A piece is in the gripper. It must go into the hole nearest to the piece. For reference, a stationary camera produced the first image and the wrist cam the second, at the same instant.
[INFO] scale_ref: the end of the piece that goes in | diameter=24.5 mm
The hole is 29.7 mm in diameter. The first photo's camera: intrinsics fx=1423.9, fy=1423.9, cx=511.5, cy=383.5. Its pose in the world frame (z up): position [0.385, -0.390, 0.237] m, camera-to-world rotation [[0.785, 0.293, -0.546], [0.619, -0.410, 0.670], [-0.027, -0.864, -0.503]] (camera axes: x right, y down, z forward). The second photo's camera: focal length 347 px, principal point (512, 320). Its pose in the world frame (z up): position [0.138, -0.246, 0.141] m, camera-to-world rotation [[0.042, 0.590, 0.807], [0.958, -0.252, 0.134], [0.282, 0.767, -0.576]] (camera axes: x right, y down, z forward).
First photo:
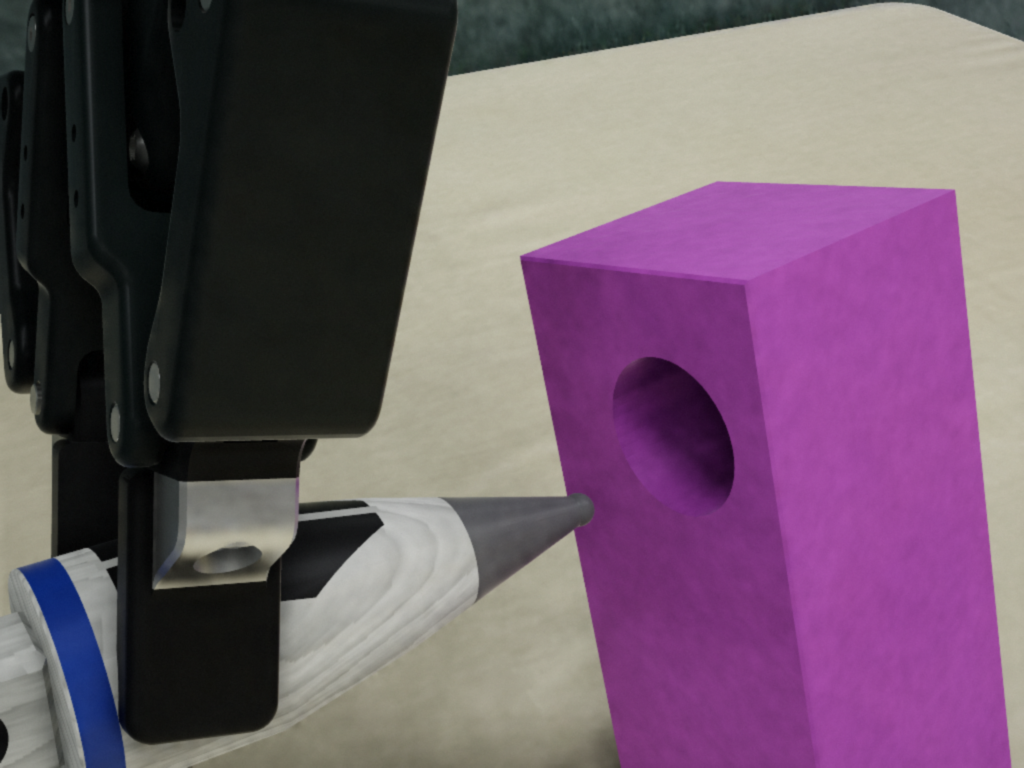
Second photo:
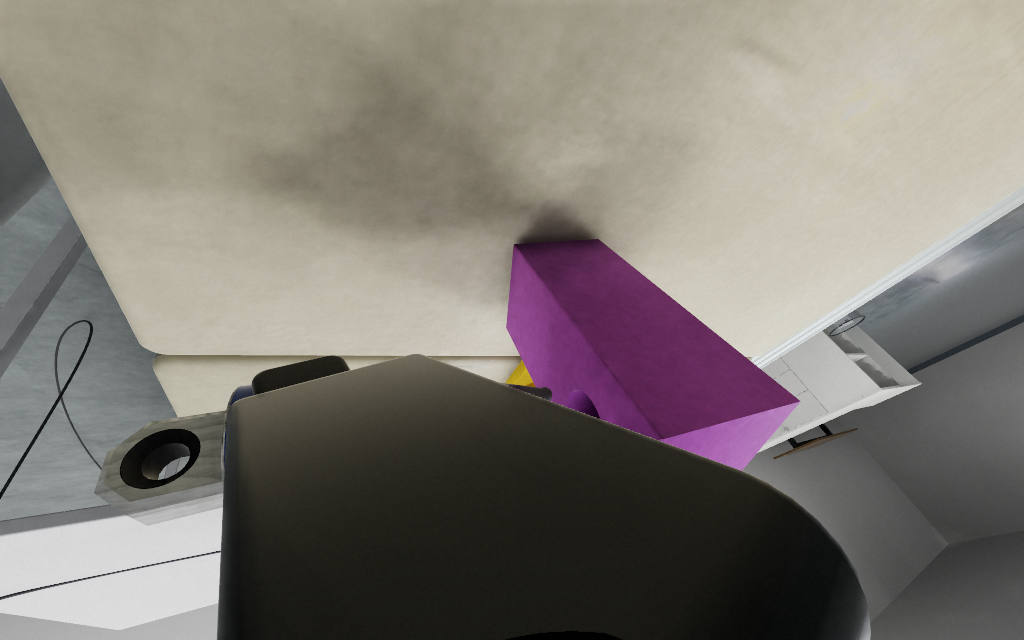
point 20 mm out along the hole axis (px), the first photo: (585, 480)
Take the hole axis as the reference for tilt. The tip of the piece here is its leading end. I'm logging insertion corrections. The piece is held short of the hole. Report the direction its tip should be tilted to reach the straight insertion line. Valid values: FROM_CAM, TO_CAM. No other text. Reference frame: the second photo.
TO_CAM
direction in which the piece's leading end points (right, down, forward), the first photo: [0.85, -0.24, 0.47]
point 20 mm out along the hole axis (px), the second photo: (537, 438)
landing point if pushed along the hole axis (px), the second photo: (577, 388)
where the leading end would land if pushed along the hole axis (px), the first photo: (637, 481)
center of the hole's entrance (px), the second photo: (584, 427)
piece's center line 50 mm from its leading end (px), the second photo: (421, 418)
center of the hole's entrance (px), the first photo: (671, 437)
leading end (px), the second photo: (551, 393)
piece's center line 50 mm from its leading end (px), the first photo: (336, 590)
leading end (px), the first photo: (591, 505)
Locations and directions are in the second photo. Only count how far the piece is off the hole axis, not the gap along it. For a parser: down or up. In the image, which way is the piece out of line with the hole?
up
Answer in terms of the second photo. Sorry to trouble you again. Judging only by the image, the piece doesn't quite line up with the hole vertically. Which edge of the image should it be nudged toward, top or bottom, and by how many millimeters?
Bottom, 15.1 mm
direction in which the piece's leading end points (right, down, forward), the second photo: [0.90, -0.07, 0.44]
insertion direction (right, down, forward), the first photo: [0.77, -0.34, 0.54]
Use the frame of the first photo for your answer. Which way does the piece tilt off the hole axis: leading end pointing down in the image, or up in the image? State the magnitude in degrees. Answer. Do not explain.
down, 8°
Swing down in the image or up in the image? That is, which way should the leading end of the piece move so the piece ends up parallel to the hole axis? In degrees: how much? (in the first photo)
up, 8°
